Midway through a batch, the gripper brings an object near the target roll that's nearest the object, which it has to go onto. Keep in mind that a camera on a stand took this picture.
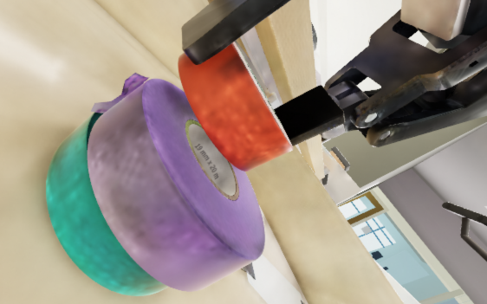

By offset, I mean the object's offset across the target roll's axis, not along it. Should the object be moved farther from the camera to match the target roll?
No
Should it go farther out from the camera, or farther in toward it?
Farther in toward the camera, 8.6 mm.
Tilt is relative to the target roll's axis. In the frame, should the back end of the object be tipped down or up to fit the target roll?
up
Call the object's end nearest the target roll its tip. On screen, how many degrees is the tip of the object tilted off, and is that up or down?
4°, up
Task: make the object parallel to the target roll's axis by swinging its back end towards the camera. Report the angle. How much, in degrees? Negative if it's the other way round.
-5
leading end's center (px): (219, 113)
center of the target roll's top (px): (214, 156)
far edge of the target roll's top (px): (227, 141)
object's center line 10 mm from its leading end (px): (240, 101)
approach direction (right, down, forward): [-0.82, 0.53, 0.23]
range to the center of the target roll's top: 8.0 cm
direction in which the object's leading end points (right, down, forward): [-0.84, 0.46, 0.30]
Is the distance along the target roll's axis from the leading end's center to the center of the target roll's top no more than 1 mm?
no
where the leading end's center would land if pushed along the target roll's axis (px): (201, 125)
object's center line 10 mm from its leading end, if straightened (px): (239, 99)
